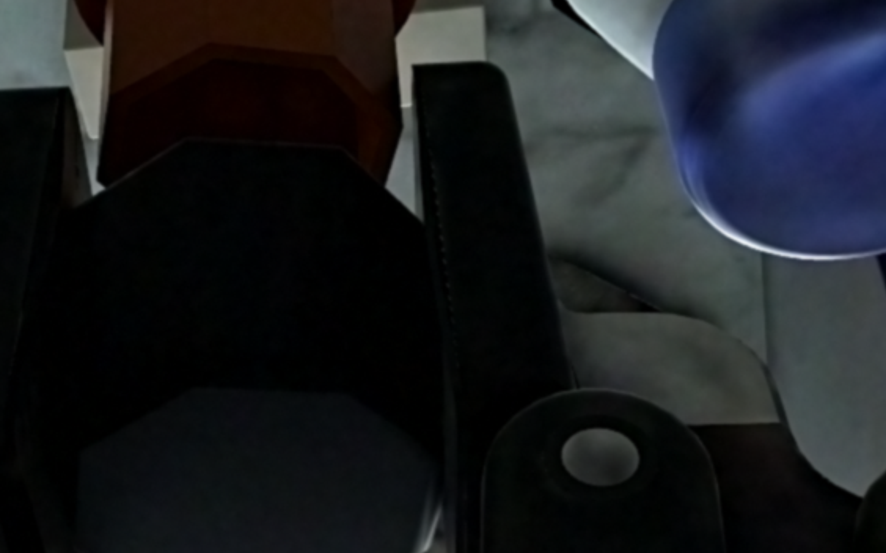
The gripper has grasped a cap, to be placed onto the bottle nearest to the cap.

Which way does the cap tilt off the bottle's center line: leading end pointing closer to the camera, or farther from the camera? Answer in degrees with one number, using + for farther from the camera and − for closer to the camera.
4

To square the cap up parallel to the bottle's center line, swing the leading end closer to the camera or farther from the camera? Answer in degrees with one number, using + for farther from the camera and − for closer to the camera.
-4

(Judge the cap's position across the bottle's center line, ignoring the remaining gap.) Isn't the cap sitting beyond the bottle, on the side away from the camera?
Yes

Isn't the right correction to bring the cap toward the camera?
Yes

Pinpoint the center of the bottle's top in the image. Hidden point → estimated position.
(248, 153)

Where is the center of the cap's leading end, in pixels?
(246, 260)

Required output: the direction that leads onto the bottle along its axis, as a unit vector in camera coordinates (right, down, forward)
[-0.05, -0.73, 0.68]

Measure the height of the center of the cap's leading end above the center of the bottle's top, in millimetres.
4

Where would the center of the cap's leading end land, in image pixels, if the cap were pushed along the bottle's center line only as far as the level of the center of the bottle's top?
(245, 216)

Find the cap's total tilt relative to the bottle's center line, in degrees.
4
